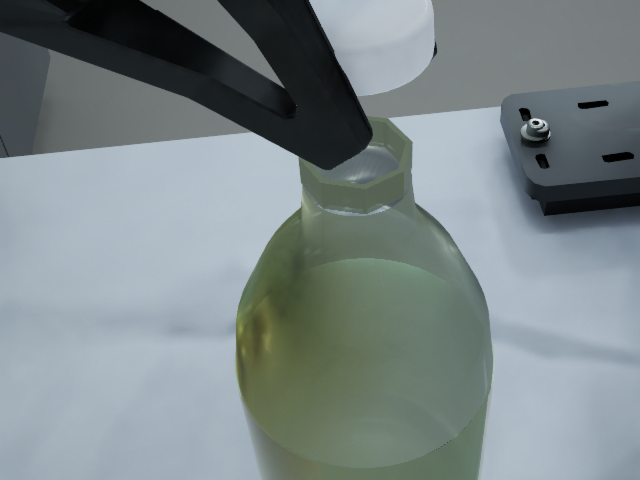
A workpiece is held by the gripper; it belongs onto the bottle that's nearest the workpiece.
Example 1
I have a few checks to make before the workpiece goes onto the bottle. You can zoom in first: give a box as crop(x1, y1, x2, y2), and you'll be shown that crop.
crop(160, 0, 480, 320)
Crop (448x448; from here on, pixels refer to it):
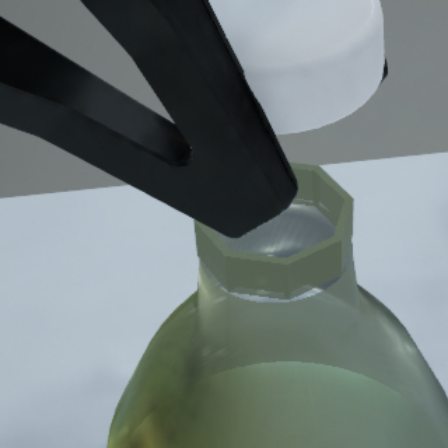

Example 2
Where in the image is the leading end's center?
(281,78)

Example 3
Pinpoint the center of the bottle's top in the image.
(274,209)

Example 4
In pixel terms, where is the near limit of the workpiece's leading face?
(284,139)

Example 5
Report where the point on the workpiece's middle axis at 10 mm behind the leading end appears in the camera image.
(276,21)

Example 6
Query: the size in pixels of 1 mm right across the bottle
6.2

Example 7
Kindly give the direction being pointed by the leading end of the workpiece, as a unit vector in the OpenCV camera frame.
[0.11, 0.70, 0.70]

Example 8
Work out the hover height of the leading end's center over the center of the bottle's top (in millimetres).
20.2 mm

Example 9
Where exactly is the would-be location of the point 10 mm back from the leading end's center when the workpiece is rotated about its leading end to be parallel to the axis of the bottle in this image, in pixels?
(279,22)

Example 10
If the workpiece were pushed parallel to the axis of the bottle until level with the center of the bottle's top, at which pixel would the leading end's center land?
(285,179)

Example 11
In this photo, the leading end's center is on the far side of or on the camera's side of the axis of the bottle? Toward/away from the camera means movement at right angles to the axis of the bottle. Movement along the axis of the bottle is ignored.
Far side

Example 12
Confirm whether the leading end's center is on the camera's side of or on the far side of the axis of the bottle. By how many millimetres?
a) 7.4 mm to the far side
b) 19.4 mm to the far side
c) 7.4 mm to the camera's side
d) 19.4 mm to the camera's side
a

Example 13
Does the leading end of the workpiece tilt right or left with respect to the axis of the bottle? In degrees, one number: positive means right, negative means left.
3

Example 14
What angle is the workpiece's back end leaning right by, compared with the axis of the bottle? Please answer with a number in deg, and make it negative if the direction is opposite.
-3

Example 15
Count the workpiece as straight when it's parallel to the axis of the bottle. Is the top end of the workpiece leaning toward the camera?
No

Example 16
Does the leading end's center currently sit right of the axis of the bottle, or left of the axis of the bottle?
Right

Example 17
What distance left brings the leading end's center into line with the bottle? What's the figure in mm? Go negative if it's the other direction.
2.0

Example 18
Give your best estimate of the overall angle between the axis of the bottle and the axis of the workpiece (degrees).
4°
